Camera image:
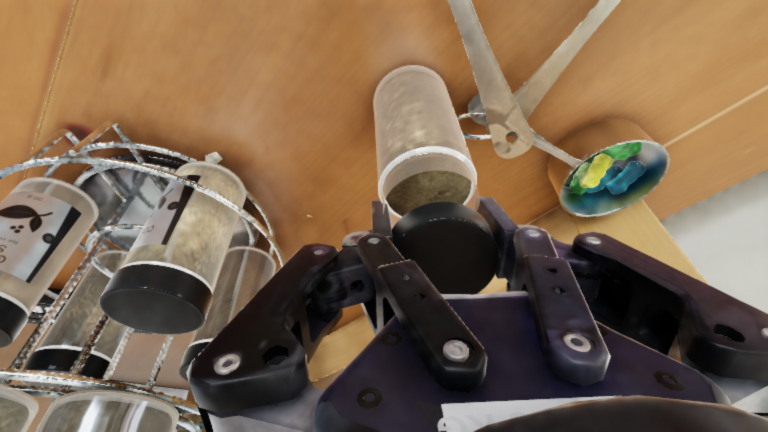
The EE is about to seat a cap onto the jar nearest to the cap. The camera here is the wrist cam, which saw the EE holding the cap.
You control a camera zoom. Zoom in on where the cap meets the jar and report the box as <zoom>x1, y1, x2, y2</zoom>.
<zoom>330, 120, 530, 320</zoom>
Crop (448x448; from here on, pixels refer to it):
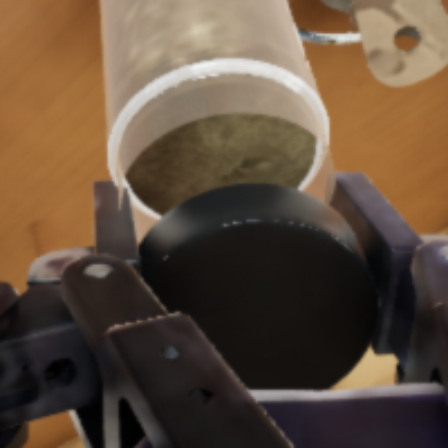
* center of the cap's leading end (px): x=244, y=283
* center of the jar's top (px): x=219, y=160
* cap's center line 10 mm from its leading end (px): x=252, y=317
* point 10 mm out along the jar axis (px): x=226, y=197
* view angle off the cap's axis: 37.4°
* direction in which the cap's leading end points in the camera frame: [0.00, -0.52, 0.85]
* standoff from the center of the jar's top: 18.4 mm
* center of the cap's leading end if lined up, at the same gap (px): x=233, y=231
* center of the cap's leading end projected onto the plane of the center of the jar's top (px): x=231, y=213
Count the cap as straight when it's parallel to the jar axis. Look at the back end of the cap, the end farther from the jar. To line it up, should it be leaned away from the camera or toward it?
Away
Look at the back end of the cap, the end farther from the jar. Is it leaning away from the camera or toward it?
Toward it
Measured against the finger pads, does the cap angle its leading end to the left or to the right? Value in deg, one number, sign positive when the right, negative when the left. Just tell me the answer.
2.7
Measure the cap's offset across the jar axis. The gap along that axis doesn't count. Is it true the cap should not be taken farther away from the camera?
Yes
